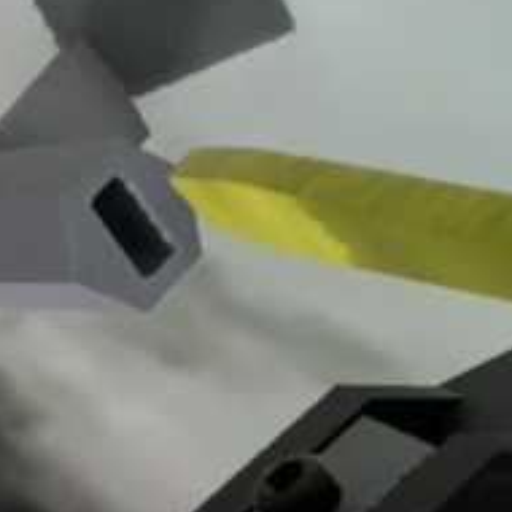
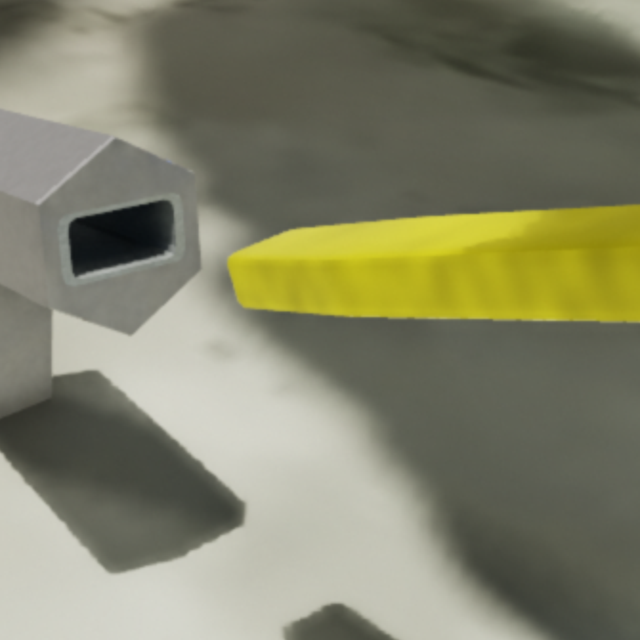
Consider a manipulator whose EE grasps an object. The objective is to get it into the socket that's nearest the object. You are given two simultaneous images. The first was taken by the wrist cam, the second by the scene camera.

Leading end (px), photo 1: (201, 186)
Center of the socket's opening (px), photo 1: (133, 225)
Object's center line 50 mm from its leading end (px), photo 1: (413, 230)
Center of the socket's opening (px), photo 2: (123, 238)
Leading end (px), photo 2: (264, 268)
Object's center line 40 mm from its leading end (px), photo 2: (549, 263)
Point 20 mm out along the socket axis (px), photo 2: (216, 273)
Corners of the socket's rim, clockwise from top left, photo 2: (67, 220), (172, 197), (177, 256), (73, 281)
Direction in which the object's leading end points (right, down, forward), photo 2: [-0.50, 0.05, 0.86]
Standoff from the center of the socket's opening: 2.1 cm
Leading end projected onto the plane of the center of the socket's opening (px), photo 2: (163, 232)
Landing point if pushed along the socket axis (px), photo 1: (113, 192)
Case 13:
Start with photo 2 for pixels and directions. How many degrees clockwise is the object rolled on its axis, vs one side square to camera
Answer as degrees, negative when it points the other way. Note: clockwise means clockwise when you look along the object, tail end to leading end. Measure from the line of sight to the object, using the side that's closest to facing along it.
-18
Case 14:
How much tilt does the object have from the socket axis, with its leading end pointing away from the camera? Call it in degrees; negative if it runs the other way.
5
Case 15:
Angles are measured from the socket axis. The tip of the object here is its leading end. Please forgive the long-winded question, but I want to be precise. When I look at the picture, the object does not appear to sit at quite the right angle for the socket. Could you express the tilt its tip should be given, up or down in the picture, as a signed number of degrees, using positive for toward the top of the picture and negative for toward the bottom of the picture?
+11°
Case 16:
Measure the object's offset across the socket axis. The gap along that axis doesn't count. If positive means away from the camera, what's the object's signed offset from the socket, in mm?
+5 mm
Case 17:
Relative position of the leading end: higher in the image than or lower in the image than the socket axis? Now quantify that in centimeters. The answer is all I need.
Higher, 0.2 cm
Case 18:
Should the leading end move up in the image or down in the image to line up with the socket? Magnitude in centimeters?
Down, 0.2 cm
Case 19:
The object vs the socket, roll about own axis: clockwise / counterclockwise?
Counterclockwise
